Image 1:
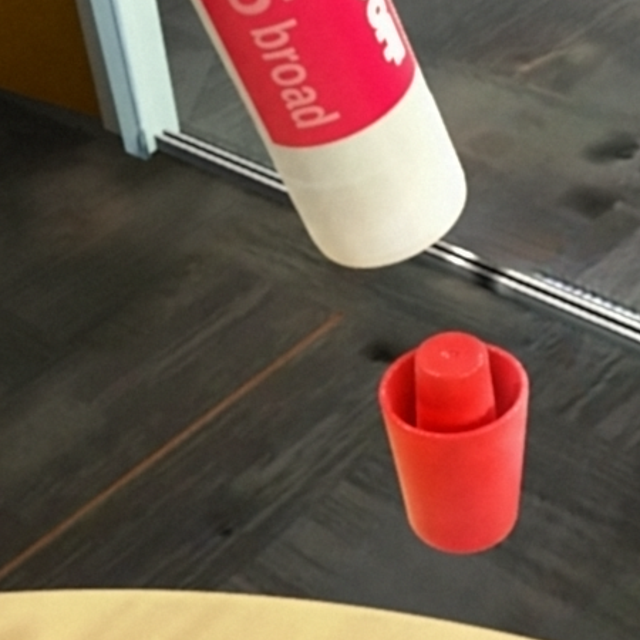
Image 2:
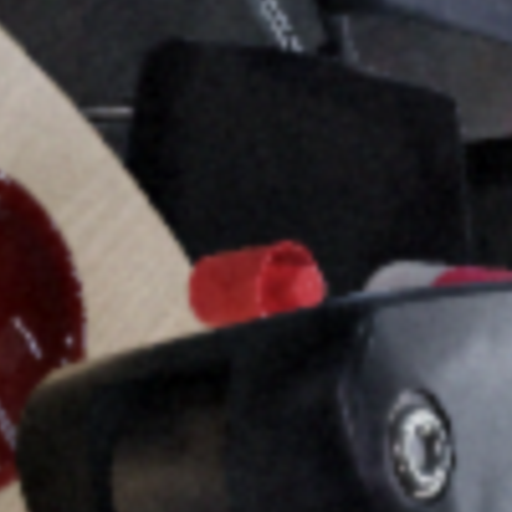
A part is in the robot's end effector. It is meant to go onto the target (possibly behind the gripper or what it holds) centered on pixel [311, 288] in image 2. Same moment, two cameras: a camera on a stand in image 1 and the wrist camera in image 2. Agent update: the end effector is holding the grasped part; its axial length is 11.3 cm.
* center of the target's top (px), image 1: (450, 353)
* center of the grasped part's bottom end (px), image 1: (390, 211)
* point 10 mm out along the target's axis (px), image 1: (445, 288)
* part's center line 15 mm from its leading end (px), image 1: (342, 108)
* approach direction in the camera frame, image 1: [0.07, 0.82, 0.56]
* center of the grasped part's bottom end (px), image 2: (396, 312)
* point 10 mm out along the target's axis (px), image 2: (350, 286)
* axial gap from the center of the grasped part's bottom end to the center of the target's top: 26 mm
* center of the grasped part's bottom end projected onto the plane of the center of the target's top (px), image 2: (291, 316)
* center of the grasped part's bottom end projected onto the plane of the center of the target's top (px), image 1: (407, 386)
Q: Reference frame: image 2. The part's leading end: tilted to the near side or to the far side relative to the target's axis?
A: far side
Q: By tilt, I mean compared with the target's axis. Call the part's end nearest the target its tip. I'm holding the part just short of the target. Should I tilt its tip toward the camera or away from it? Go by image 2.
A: Toward the camera.
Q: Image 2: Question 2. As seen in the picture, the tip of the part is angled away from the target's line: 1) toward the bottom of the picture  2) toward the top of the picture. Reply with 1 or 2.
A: 2
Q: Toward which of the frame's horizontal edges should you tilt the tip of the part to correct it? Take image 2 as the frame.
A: Toward the bottom edge
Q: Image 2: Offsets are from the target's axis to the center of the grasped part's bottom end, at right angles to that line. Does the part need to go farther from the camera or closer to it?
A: Farther from the camera, by 6 mm.
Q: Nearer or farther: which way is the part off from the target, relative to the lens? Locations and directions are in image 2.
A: Nearer
